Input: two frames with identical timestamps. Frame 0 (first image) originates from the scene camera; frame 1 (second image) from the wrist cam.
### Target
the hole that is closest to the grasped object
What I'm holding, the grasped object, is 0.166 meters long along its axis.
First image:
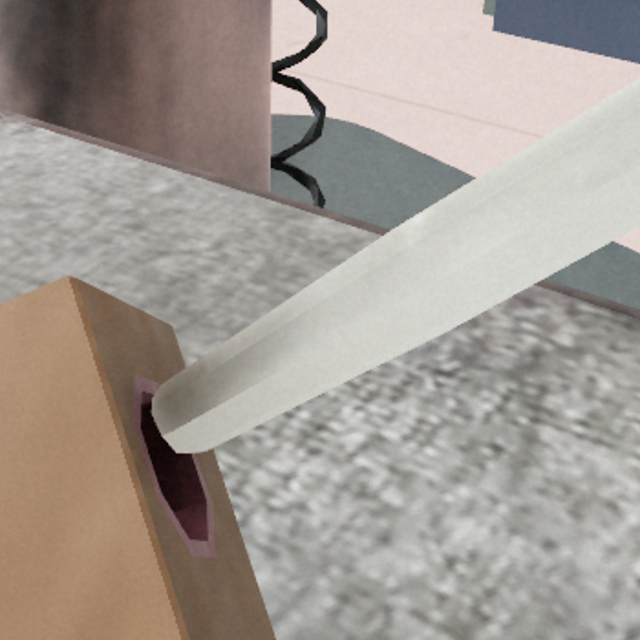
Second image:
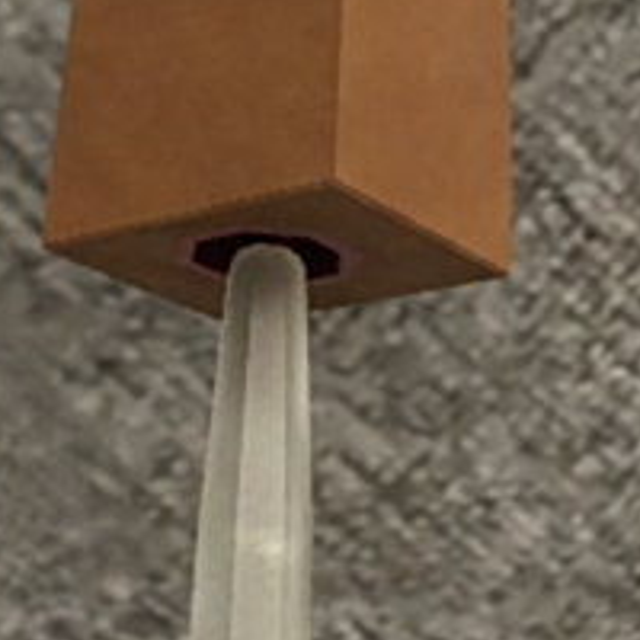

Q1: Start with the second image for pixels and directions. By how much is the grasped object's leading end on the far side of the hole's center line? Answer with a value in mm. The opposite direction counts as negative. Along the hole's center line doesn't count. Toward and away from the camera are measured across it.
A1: -4.9
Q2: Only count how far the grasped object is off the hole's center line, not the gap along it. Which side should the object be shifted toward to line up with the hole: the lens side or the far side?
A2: the far side
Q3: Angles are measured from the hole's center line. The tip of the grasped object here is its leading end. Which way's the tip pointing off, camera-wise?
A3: Away from the camera.
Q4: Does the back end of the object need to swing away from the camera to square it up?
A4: Yes
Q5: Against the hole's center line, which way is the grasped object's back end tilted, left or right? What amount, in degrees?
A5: right, 1°
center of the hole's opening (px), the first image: [175, 466]
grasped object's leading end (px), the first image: [169, 426]
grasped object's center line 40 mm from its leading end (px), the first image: [545, 206]
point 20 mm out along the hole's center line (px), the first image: [369, 392]
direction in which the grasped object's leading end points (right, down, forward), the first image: [-0.80, 0.51, 0.30]
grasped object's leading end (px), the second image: [267, 259]
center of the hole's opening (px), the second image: [268, 259]
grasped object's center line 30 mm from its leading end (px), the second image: [253, 560]
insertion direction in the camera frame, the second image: [0.06, -0.88, 0.47]
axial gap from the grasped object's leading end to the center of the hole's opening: 1.7 mm
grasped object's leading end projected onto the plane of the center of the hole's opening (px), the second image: [268, 242]
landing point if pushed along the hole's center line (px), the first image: [153, 432]
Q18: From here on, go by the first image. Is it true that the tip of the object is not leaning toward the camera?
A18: Yes
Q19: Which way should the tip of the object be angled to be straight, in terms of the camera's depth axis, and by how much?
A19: Toward the camera, 6°
